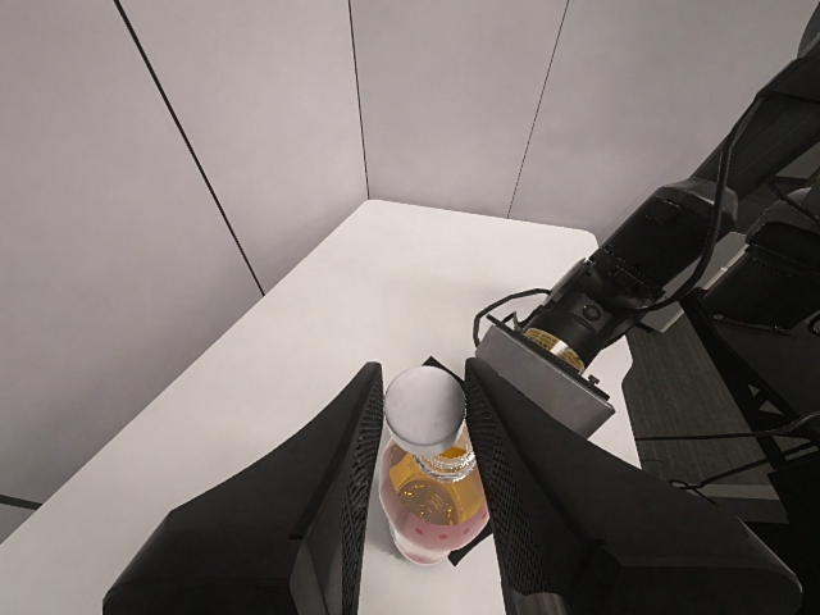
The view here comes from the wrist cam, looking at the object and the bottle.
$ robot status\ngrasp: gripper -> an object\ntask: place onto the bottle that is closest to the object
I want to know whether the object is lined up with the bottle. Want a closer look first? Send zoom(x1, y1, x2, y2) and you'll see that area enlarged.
zoom(330, 350, 500, 520)
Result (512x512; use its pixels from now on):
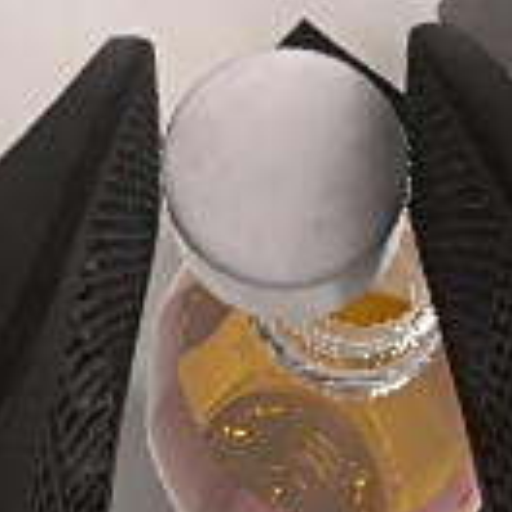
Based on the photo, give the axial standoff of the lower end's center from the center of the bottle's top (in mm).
5
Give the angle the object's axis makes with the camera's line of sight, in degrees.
23
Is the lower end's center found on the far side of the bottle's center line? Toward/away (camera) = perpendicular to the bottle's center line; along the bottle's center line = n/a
yes
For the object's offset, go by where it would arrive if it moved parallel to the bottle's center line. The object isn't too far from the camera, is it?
Yes, it is.
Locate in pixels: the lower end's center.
(286,195)
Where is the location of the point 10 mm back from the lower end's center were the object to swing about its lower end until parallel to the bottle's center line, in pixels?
(289,159)
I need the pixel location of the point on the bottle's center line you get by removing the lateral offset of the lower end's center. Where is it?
(357,220)
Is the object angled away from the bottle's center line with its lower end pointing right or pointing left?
right
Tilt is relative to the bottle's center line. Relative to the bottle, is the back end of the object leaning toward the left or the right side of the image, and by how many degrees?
Toward the left side, 4 degrees
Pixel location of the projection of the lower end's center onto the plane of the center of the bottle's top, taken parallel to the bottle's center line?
(284,212)
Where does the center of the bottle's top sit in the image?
(352,237)
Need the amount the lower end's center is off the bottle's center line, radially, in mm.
9
